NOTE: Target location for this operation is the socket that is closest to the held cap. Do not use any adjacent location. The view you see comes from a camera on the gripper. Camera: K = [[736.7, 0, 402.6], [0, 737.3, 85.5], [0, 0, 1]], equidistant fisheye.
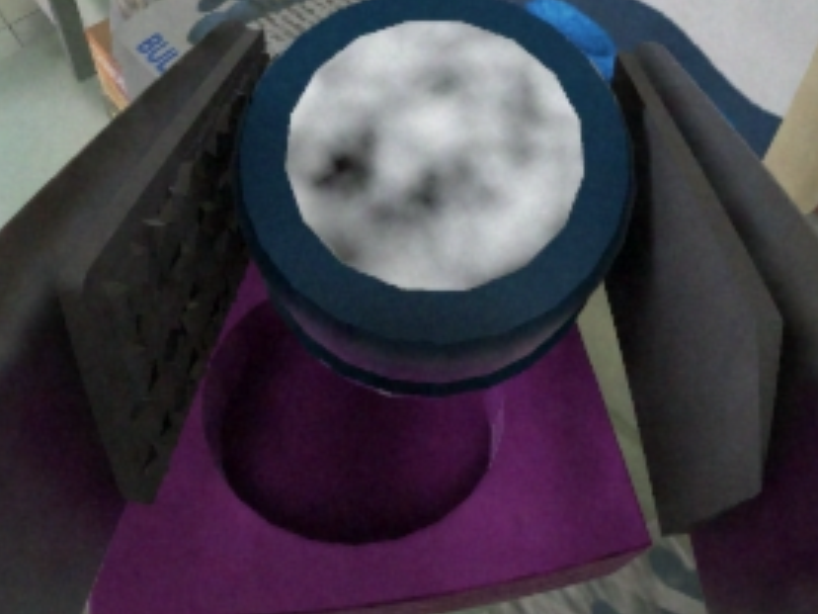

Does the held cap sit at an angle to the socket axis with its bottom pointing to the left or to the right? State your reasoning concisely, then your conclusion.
Bottom at (429, 231)
20 mm back along its center line: (434, 166)
If it were straight, that would be at (439, 114)
The difference has a component of 6.2 px to the left
At about 9.87 px/mm, that's 6.2 / 9.87 = 0.6 mm
Its back end leans asin(0.6 / 20) = 2° that way, so its bottom points to the right
So: Right
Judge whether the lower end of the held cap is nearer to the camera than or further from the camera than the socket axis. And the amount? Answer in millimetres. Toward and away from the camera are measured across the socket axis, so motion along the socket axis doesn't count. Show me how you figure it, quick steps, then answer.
Bottom at (429, 231), socket at (352, 398)
Gap along the axis ≈ 26.9 mm
Pushed straight in, it lands at (419, 335)
Its miss has a component of 64.6 px further from the camera
Scale that way ≈ 5.93 px/mm
Offset = 64.6 / 5.93 = 10.9 mm
So: Further, 10.9 mm
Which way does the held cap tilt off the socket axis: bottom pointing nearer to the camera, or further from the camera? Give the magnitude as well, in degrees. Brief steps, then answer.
If it were straight, the held cap would be seen about 37° from end-on
It's seen about 19° from end-on
Its back end leans 37 - 19 = 18° nearer to the camera, so its bottom points further from the camera
So: Further, 18 degrees
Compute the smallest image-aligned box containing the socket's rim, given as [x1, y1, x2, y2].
[201, 273, 504, 545]
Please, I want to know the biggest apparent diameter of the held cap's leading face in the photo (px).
335 px
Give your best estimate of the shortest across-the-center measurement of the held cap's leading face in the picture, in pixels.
315 px
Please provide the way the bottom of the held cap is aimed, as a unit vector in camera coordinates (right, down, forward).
[0.01, 0.50, 0.87]
